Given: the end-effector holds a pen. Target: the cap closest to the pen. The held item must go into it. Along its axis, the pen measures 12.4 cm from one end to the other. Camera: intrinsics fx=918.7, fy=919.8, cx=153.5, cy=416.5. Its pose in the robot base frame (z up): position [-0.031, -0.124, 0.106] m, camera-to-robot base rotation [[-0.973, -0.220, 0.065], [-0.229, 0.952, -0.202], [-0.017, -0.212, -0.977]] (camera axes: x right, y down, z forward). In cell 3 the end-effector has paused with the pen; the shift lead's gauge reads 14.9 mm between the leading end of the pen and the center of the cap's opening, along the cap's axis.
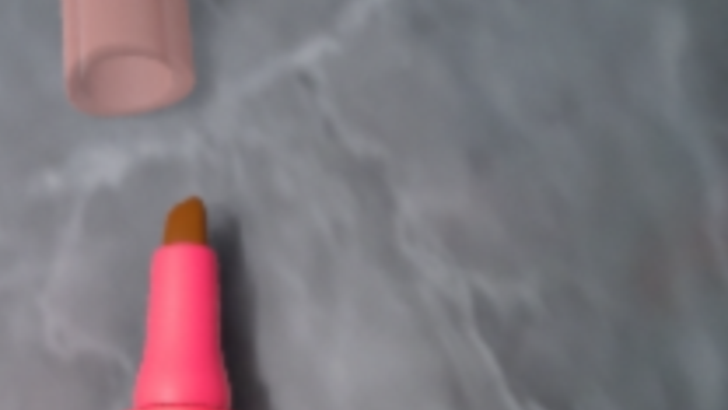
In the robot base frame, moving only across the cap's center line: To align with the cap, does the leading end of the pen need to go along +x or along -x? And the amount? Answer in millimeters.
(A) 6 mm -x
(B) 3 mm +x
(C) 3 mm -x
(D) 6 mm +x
D
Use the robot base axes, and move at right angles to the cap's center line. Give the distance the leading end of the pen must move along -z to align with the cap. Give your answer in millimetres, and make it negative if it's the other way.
0
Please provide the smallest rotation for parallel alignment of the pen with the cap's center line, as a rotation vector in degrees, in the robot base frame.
[1, 0, 6]
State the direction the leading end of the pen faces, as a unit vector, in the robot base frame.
[0.20, -0.98, 0.02]
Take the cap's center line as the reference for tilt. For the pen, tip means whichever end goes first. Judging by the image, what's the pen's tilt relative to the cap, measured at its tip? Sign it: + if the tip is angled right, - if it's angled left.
6°
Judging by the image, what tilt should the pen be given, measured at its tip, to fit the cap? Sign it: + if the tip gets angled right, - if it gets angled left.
-6°
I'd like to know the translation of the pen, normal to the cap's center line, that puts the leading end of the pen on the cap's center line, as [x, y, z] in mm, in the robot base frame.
[6.1, 1.9, 0.0]
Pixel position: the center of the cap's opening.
[126, 83]
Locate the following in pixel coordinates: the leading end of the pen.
[190, 195]
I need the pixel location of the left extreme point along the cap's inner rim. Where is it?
[82, 87]
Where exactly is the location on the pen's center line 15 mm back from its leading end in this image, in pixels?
[187, 320]
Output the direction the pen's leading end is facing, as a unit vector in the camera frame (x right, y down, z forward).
[0.03, -0.98, 0.19]
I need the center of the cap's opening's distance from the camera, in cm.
11.7 cm
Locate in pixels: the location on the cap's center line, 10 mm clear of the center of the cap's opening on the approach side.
[132, 161]
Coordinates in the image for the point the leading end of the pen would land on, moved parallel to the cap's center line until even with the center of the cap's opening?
[180, 80]
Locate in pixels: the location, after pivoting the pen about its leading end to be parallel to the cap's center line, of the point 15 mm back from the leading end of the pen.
[200, 319]
